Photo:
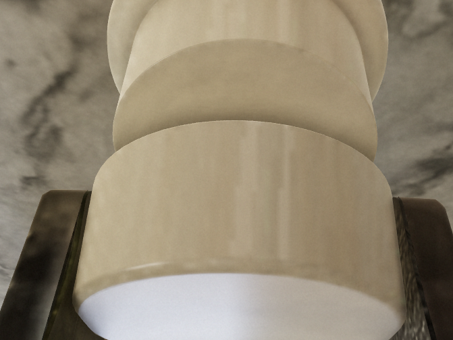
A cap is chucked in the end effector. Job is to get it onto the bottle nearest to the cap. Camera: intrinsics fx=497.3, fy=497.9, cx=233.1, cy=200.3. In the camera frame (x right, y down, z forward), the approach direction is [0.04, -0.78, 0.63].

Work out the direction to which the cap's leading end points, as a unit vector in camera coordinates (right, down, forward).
[0.03, -0.87, 0.49]
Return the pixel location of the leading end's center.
[242, 211]
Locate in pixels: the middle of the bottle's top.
[244, 157]
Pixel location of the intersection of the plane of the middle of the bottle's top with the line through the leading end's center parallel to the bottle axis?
[243, 181]
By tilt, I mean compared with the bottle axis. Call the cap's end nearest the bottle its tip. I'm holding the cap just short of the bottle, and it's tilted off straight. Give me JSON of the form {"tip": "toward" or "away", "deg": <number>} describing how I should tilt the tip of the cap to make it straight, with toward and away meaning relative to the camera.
{"tip": "away", "deg": 10}
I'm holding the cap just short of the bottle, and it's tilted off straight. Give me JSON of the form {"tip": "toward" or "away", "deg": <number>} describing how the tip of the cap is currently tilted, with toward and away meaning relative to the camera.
{"tip": "toward", "deg": 10}
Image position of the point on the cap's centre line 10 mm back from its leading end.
[240, 271]
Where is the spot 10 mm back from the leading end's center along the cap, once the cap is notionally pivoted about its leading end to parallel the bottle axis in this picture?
[240, 266]
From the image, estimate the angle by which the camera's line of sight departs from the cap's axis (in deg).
62
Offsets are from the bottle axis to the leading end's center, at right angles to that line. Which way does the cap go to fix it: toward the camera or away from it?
Toward the camera, 5.7 mm.
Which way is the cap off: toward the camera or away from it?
Away from the camera, 5.7 mm.
